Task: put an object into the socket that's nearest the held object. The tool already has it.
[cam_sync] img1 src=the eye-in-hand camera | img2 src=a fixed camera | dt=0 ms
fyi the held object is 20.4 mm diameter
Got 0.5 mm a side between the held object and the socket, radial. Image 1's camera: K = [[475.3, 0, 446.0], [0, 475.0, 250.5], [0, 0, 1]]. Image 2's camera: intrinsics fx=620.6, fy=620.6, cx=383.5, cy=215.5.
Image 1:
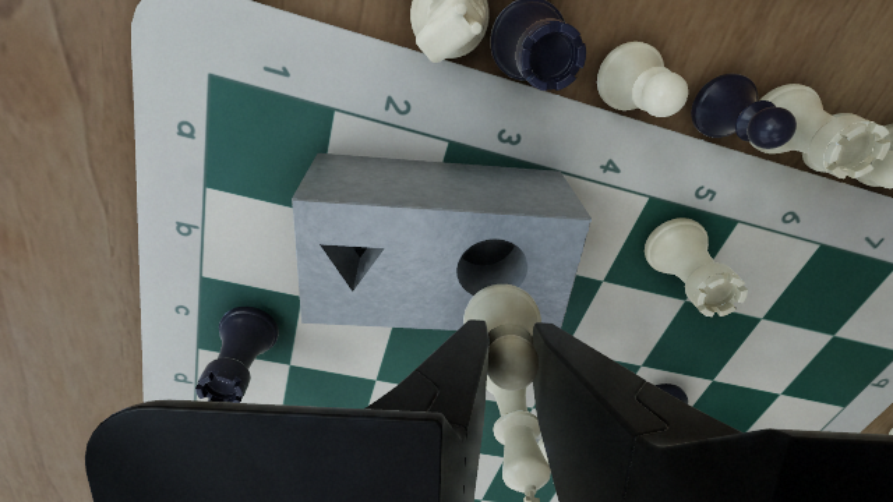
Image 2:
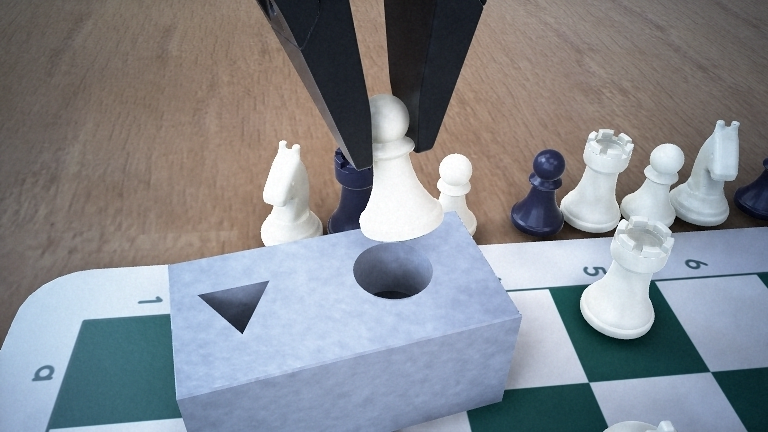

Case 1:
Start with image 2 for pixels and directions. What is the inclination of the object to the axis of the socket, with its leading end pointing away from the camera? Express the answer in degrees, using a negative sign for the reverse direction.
-15
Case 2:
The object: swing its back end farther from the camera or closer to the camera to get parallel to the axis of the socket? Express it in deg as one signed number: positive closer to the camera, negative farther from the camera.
15
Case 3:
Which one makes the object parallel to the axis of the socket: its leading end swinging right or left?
Left
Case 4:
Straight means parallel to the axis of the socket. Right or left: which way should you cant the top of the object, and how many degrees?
Right, 12 degrees
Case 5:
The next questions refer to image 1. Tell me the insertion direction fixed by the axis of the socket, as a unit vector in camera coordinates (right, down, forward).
[-0.04, -0.51, 0.86]
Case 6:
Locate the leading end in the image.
(501, 319)
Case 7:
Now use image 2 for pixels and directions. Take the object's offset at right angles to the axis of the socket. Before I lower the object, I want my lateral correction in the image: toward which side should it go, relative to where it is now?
The left.
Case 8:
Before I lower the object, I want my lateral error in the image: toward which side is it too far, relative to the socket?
The right.
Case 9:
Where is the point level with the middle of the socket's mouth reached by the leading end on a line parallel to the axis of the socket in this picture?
(399, 278)
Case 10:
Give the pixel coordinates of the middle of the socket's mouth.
(393, 269)
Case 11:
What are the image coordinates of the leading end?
(402, 224)
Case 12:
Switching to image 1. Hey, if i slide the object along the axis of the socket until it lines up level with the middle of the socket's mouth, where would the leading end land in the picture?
(492, 280)
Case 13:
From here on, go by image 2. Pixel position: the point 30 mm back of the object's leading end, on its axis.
(381, 105)
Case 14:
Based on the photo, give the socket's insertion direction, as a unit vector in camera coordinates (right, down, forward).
[-0.02, 0.77, 0.64]
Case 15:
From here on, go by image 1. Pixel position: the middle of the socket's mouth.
(492, 270)
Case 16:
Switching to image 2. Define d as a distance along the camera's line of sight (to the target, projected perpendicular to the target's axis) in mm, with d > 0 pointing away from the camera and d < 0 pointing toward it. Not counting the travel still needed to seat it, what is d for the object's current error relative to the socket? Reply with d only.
-3.2
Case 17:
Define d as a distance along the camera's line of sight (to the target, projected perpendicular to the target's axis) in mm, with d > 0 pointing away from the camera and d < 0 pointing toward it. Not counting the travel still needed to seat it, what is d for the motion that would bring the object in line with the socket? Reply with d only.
3.2
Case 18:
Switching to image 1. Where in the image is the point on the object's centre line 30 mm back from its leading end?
(513, 369)
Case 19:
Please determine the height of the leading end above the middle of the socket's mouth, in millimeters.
18.7 mm
